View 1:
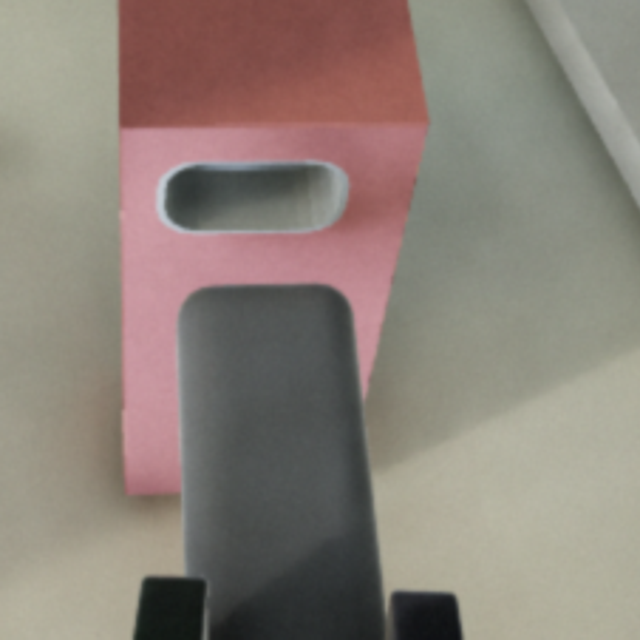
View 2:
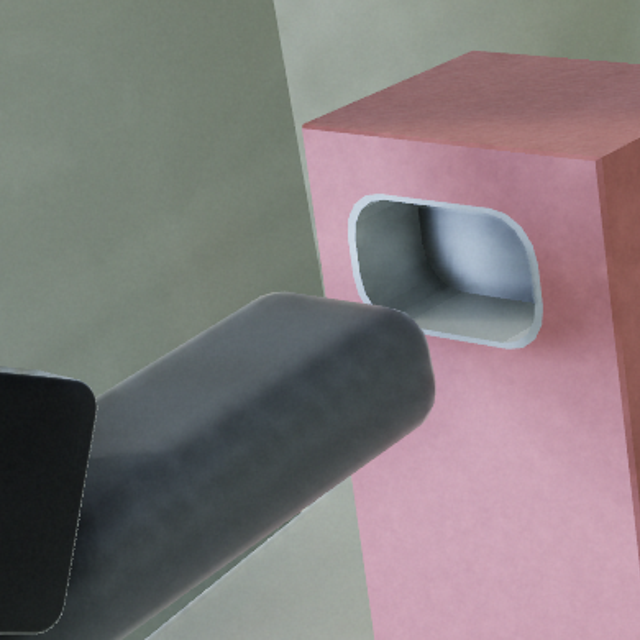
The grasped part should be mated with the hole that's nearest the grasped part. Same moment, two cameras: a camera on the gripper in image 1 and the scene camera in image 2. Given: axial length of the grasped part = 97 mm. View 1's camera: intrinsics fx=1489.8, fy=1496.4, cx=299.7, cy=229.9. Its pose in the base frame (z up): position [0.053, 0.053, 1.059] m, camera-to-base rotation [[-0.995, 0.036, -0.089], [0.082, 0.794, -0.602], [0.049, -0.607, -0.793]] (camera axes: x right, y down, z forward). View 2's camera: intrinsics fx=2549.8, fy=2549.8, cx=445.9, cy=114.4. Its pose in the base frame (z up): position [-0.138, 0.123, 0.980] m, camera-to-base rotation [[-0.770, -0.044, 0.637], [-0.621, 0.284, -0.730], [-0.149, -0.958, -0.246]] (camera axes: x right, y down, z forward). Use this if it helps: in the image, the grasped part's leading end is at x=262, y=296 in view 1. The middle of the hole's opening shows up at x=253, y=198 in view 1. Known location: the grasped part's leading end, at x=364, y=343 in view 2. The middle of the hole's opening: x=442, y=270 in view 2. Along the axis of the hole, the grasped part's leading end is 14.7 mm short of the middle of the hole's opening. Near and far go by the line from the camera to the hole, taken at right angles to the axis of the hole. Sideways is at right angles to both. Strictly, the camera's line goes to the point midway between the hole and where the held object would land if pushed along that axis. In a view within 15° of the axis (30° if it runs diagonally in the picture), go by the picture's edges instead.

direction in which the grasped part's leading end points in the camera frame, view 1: [-0.08, -0.84, 0.54]
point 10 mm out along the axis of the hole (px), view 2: x=384, y=301
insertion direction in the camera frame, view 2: [0.62, -0.28, 0.73]
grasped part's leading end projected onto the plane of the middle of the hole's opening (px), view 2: x=450, y=297
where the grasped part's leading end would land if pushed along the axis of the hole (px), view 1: x=255, y=211
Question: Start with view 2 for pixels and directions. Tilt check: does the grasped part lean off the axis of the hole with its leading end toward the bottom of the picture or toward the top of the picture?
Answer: up
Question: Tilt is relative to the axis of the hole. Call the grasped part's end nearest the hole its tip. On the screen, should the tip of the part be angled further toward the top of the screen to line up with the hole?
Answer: No
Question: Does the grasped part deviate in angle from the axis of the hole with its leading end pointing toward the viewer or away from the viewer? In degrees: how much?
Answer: toward, 2.0 degrees
